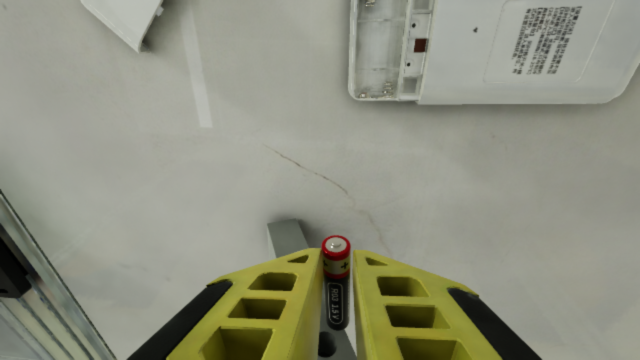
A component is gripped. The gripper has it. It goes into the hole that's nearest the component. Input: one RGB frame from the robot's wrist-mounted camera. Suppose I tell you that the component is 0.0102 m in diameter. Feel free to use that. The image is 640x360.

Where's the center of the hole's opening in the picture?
(324, 344)
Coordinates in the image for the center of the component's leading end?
(337, 319)
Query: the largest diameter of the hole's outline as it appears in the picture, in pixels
26 px
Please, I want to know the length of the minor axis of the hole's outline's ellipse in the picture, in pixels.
25 px
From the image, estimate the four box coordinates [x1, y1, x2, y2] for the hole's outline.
[312, 331, 337, 357]
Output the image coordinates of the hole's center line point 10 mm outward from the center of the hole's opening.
(326, 331)
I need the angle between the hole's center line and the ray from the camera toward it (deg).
28°
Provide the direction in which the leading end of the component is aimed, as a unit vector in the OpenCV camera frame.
[0.05, 0.87, 0.50]
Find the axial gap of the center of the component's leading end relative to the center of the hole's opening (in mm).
15 mm
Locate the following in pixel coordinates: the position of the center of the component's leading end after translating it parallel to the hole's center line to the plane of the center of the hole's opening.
(335, 339)
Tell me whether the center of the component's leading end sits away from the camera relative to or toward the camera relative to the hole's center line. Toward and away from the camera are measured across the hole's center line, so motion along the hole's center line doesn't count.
Away
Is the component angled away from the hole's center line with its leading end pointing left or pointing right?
Right
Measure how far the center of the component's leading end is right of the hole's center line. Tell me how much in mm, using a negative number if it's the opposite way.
4
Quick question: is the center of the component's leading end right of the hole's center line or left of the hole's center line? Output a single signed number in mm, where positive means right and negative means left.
4
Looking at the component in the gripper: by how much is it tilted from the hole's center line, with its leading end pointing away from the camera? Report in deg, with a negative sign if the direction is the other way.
1
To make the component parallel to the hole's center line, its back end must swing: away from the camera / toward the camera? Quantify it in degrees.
Away, 1°
